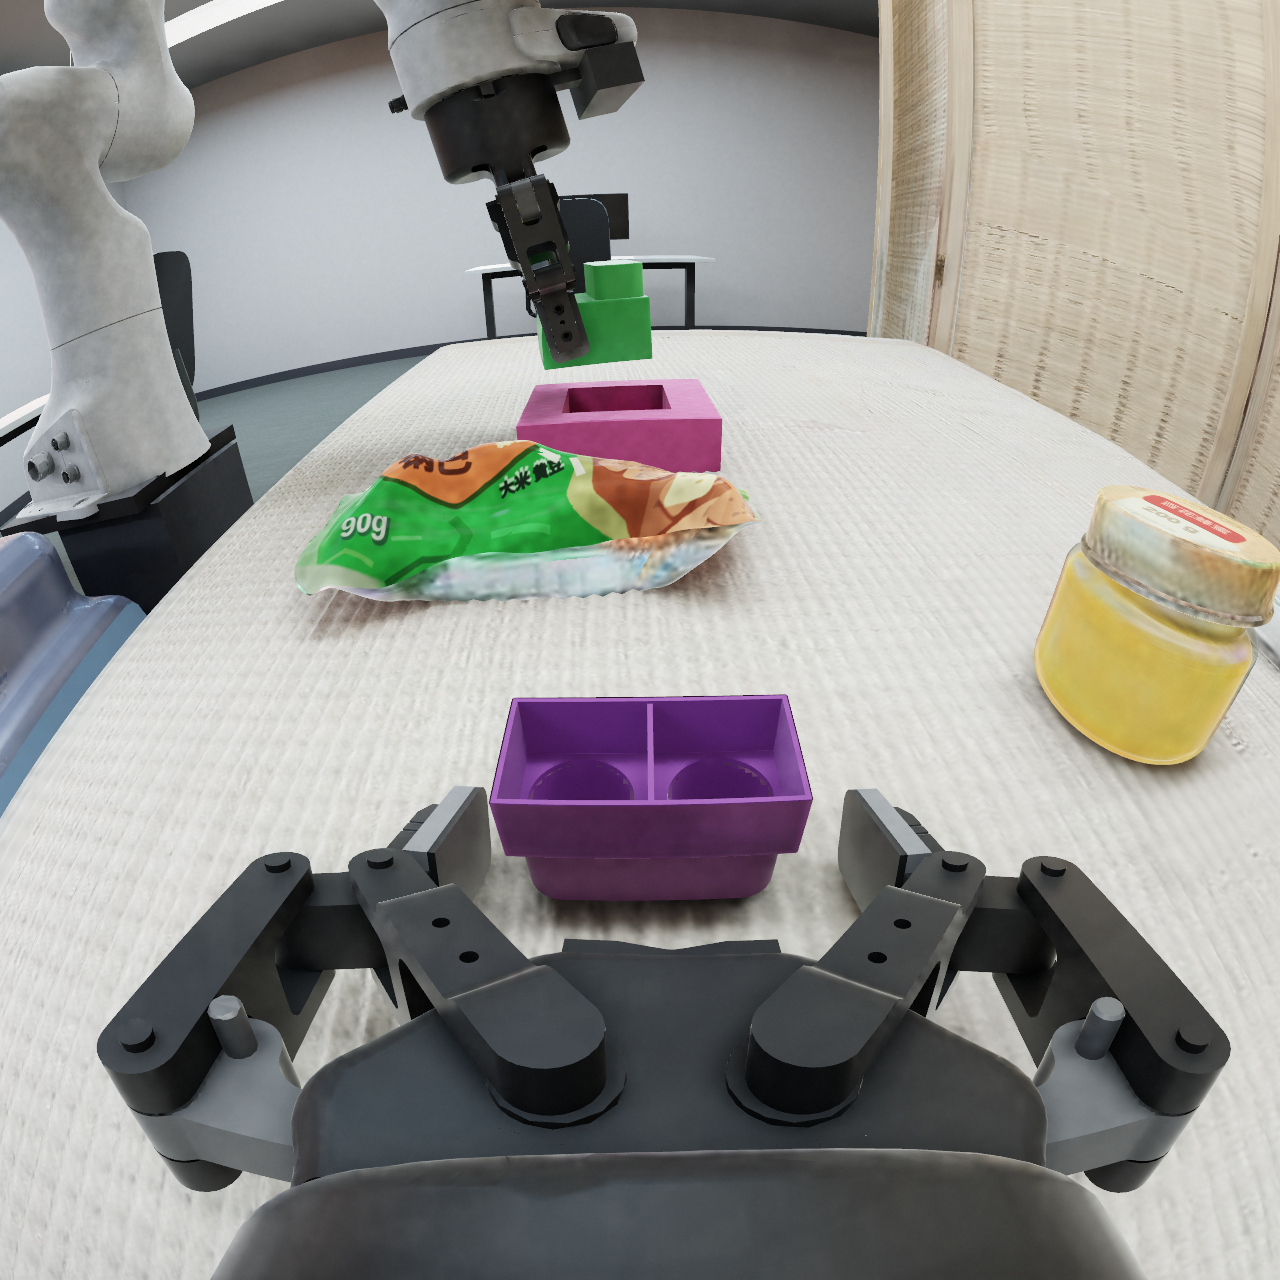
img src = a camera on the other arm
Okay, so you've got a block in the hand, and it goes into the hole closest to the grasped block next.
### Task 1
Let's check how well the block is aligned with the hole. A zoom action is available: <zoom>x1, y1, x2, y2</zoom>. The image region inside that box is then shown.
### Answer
<zoom>440, 210, 750, 520</zoom>
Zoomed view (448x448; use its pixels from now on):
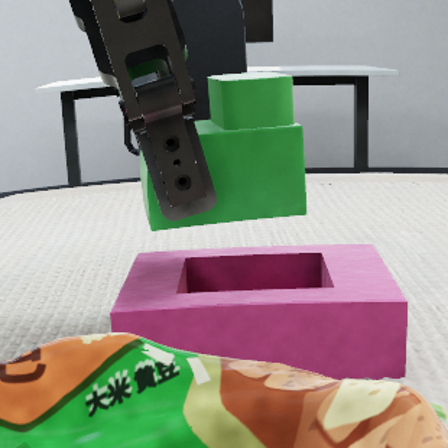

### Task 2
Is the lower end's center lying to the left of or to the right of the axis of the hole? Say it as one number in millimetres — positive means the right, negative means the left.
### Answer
-13.8

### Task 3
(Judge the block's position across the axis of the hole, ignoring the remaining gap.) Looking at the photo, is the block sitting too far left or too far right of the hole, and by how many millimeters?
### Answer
Too far left, 13.8 mm

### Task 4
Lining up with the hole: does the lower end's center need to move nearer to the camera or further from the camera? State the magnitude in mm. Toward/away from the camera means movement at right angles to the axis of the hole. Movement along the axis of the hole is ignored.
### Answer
Unclear from this view: somewhere between 6.0 mm nearer and 5.0 mm further. A closer look or another angle would help.

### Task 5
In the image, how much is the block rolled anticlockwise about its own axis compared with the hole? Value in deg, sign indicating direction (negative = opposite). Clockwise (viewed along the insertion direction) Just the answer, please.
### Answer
+8

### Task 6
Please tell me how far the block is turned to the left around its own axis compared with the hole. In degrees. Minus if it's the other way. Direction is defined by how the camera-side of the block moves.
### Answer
-8

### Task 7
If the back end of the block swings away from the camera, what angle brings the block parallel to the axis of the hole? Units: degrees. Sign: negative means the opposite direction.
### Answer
0

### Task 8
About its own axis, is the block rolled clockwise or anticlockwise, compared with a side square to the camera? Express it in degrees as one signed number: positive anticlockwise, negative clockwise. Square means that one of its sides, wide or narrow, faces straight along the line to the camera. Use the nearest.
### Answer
+6

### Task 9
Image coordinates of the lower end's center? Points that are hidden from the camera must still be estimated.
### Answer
(220, 208)

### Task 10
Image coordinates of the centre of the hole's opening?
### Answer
(254, 270)

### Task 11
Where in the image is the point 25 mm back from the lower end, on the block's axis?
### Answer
(215, 153)

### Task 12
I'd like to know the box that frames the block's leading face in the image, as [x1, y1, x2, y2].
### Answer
[143, 190, 307, 231]

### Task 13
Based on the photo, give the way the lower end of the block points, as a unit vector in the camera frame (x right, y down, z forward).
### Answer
[0.05, 0.80, 0.60]

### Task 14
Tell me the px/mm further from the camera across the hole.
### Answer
0.5

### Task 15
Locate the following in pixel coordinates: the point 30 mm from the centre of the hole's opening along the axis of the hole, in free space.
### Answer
(252, 205)

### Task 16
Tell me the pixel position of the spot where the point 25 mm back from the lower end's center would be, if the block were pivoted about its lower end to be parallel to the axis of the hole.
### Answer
(217, 152)
